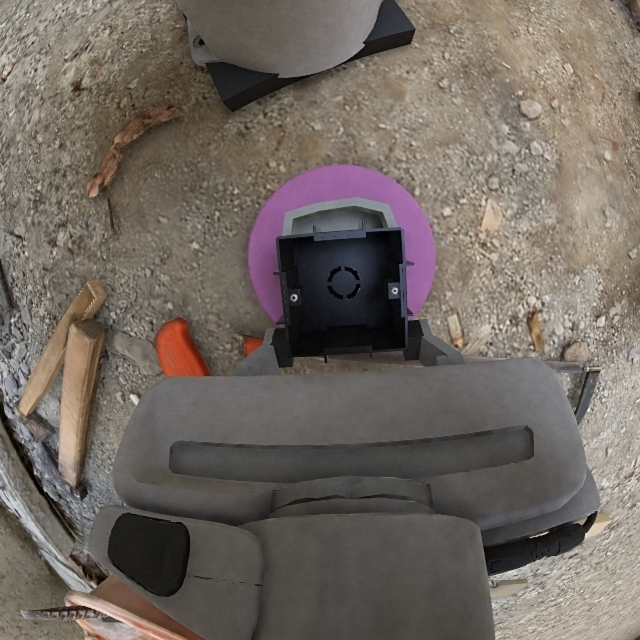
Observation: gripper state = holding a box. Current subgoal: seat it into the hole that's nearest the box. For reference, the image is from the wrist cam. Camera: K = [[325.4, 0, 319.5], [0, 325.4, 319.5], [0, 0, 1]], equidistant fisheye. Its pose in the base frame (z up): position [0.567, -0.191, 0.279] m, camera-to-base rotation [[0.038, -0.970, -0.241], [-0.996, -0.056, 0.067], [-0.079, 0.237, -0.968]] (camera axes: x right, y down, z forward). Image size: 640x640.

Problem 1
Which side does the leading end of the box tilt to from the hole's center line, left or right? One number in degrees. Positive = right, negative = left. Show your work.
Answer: Leading end at [343, 282]
30 mm back along its center line: [344, 289]
If it were straight, that would be at [343, 289]
The difference has a component of 0.6 px right
At about 1.82 px/mm, that's 0.6 / 1.82 = 0.3 mm
Its tail end leans asin(0.3 / 30) = 1° that way, so its leading end points left
Answer: -1
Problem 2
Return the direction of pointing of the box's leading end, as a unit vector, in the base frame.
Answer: [0.01, 0.01, -1.00]
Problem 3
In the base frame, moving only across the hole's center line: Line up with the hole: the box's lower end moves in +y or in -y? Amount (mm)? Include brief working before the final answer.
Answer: Move right ≈ -2.2 mm, along [0.04, -1.00, 0.00]
Move down in the image ≈ -13.5 mm, along [-1.00, -0.04, 0.00]
y: -2.2 × -1.0 + -13.5 × -0.04 = 2.7 mm
Answer: +y, 2.7 mm
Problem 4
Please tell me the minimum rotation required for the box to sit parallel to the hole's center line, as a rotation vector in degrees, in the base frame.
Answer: [-1, 0, 0]
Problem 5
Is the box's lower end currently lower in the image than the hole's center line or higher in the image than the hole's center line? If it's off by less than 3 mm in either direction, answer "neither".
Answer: lower
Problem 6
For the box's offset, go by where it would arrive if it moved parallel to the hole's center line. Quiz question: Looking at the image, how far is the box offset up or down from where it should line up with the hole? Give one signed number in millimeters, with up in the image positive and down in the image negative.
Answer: -13.5 mm
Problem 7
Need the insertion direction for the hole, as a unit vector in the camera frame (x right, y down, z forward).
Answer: [0.08, -0.24, 0.97]
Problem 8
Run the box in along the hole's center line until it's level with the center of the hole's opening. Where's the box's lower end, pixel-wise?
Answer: [344, 278]
